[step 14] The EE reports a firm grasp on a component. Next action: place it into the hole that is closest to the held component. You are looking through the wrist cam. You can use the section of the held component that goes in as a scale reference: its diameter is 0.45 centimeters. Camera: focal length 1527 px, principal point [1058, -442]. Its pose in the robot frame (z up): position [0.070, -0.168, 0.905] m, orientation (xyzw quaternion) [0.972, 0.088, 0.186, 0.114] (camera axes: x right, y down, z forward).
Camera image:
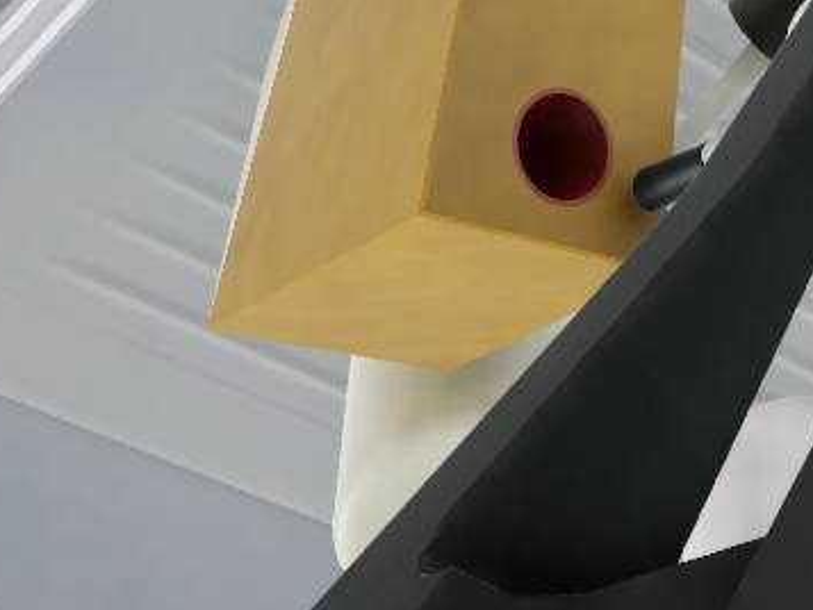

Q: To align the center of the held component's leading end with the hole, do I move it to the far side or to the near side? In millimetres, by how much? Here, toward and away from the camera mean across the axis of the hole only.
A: Near side, 6 mm
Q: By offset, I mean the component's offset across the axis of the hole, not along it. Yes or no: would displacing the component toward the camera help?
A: Yes
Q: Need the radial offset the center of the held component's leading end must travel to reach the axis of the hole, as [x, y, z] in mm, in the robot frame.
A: [-8.0, 5.4, -0.4]
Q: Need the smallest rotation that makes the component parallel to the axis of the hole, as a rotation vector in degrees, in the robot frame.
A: [-1, 1, -1]
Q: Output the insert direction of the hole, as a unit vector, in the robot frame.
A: [-0.46, -0.72, -0.52]
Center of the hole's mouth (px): [563, 145]
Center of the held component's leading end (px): [650, 189]
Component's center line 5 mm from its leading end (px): [682, 174]
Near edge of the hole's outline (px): [522, 166]
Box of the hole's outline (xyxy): [517, 93, 607, 200]
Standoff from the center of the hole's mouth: 2 mm
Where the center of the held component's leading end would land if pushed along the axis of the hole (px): [639, 195]
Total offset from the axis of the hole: 10 mm
